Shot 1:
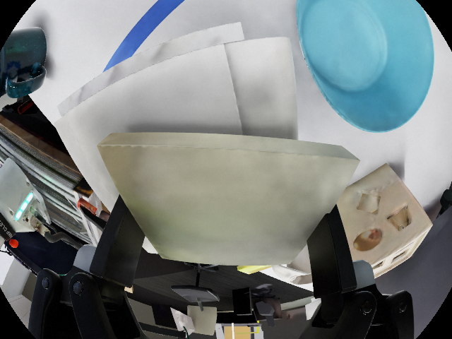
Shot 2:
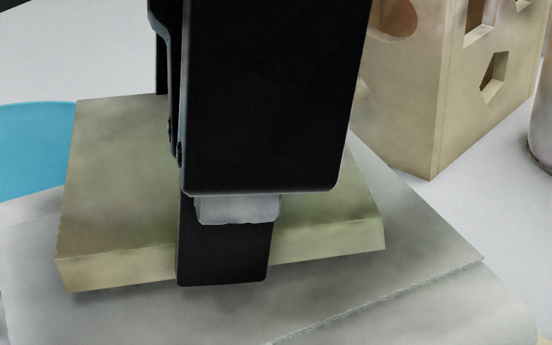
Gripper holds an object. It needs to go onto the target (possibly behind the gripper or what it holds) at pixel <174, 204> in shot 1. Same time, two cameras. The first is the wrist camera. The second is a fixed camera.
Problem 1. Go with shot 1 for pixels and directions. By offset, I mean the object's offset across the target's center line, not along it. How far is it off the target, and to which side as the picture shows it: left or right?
23.2 mm to the right

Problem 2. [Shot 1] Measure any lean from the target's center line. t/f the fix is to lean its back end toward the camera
true

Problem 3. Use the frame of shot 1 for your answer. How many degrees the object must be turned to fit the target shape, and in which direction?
13° counterclockwise
